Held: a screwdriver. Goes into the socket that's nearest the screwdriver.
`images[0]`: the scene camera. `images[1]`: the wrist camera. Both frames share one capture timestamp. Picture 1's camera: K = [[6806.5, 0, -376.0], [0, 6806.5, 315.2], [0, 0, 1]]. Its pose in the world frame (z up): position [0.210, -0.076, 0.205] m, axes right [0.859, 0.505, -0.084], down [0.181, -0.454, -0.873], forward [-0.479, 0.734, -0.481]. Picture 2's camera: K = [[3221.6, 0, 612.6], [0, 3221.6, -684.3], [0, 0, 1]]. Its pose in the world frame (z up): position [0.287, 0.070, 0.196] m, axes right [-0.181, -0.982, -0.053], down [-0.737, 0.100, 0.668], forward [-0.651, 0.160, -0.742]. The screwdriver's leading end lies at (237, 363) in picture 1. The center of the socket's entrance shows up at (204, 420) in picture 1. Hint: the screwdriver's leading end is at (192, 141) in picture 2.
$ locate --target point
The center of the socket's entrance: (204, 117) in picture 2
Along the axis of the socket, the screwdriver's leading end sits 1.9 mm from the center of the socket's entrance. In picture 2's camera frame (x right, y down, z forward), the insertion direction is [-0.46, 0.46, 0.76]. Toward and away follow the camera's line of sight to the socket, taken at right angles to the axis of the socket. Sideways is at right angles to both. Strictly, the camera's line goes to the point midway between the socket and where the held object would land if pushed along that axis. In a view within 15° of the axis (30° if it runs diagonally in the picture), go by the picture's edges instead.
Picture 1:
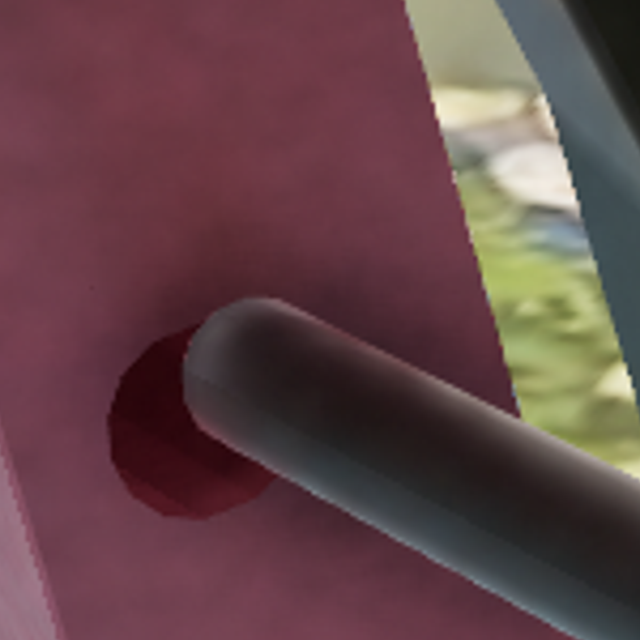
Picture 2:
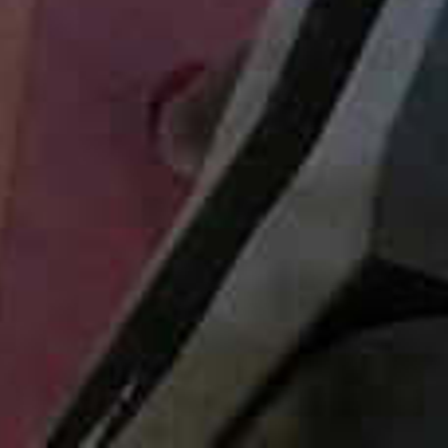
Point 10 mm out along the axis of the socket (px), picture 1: (302, 477)
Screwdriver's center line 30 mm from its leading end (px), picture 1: (568, 549)
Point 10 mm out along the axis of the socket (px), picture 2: (256, 79)
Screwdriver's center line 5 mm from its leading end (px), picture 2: (216, 121)
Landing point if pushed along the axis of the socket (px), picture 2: (182, 148)
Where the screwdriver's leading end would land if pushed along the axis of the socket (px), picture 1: (219, 353)
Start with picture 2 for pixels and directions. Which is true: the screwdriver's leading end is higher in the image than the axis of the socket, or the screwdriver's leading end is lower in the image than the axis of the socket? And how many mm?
Lower, 2 mm
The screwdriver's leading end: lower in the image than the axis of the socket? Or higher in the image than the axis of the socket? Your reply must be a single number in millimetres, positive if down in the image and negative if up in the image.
2
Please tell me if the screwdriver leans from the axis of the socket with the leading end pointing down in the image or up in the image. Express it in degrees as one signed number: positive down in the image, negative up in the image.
1
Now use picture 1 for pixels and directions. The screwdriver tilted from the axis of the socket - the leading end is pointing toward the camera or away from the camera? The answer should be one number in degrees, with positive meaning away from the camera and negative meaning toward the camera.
-1
